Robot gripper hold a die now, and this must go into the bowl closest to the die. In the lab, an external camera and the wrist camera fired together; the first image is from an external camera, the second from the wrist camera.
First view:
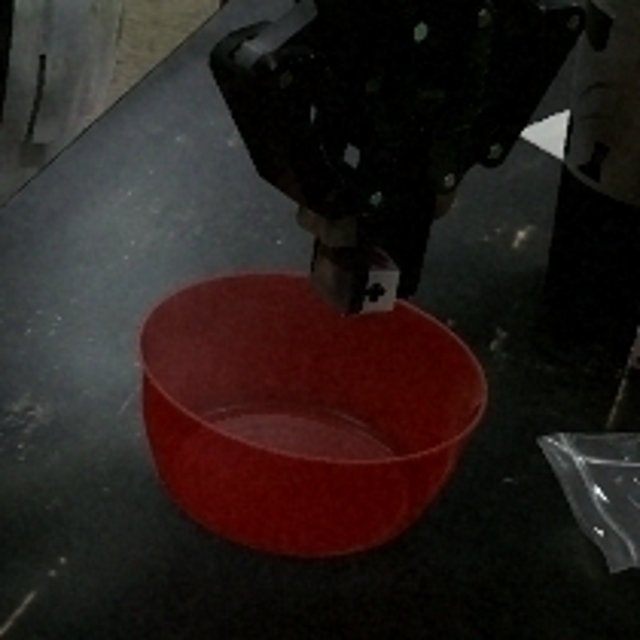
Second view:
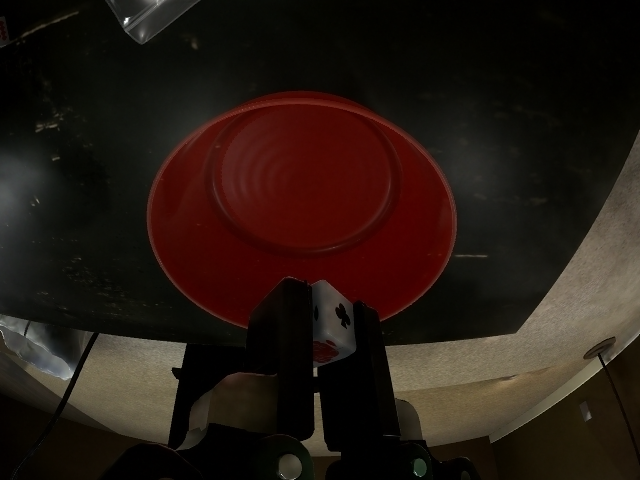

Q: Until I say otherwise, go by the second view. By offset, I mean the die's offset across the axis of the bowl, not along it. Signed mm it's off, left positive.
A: -6 mm
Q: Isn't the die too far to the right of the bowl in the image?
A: Yes
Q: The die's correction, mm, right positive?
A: -6 mm
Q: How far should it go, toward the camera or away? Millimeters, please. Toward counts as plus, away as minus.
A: -13 mm
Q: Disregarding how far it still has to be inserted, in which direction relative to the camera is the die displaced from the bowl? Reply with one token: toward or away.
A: toward
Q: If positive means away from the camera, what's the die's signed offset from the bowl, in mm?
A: -13 mm
